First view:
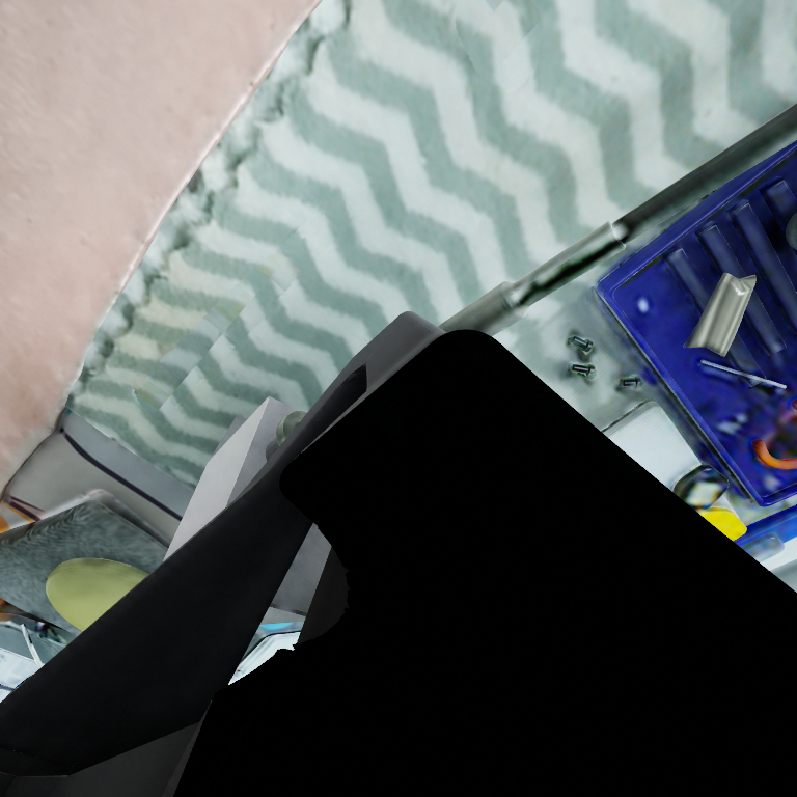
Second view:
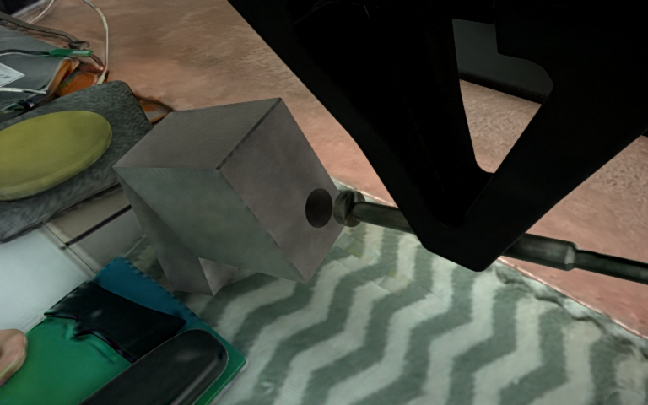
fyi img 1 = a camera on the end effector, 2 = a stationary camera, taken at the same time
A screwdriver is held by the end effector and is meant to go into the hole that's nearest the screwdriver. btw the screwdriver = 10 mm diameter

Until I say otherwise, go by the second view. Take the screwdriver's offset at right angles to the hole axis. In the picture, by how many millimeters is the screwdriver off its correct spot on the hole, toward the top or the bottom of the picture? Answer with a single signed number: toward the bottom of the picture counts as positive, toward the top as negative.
-1 mm

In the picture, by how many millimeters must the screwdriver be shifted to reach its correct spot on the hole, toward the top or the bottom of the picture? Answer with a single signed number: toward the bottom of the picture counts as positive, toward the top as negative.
+1 mm

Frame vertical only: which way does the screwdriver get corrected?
Toward the bottom

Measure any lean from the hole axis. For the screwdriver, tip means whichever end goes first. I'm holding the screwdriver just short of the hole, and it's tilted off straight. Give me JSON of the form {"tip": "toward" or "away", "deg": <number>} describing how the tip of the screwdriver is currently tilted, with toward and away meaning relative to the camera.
{"tip": "away", "deg": 2.1}

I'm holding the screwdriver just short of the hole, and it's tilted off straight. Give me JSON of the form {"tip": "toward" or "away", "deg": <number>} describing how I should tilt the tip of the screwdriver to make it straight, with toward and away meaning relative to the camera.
{"tip": "toward", "deg": 2.1}

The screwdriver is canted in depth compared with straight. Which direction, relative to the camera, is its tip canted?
Away from the camera

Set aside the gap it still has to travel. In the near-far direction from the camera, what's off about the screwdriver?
It's too far from the camera.

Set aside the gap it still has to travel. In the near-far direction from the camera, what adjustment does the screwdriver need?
Move it nearer the camera.

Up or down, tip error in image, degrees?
Up 5.6°
